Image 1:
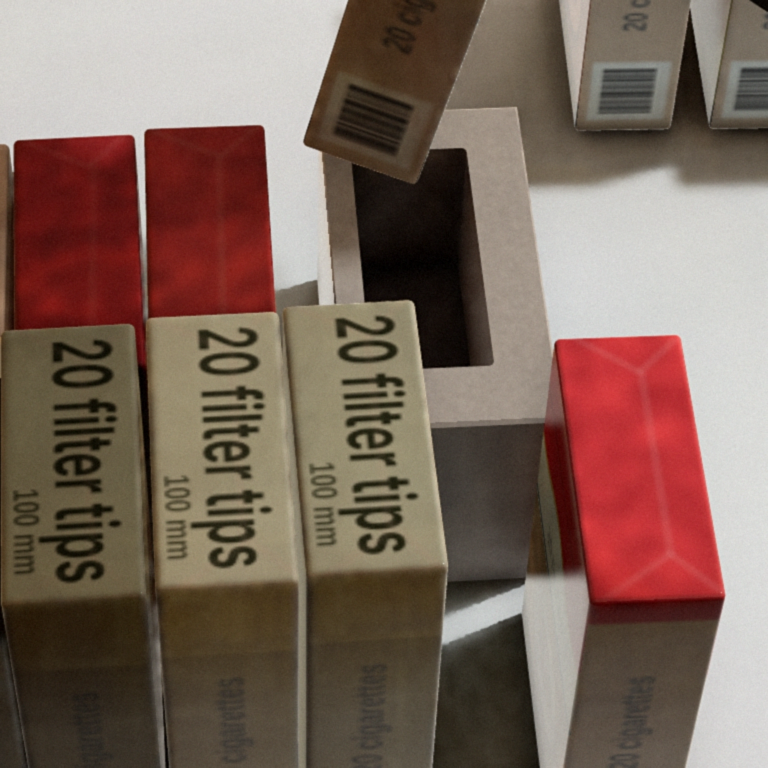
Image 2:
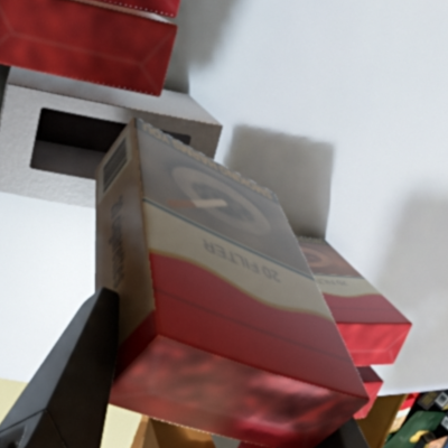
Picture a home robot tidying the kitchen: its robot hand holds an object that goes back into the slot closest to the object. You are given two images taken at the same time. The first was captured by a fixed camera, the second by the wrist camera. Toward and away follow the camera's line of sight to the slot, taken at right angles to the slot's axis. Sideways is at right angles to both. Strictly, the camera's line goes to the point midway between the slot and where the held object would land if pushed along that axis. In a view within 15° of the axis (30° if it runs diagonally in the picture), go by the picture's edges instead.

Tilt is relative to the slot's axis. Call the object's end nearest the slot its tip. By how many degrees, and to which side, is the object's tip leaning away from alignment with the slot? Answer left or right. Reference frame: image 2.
10 degrees, right

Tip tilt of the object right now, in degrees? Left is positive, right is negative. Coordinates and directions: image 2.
-10°

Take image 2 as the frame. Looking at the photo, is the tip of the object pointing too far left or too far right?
It's pointing too far right.

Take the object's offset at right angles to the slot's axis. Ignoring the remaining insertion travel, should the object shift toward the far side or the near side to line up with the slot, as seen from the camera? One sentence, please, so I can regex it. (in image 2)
It should shift toward the near side.

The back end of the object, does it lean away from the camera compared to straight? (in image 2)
Yes

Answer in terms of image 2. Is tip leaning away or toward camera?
toward

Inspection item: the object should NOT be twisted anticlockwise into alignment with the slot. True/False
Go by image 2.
False

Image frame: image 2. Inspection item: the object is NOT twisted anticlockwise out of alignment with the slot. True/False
True

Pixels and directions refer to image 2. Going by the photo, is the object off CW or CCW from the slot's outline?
It's off 18° CW.

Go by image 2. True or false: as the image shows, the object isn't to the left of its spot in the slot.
True
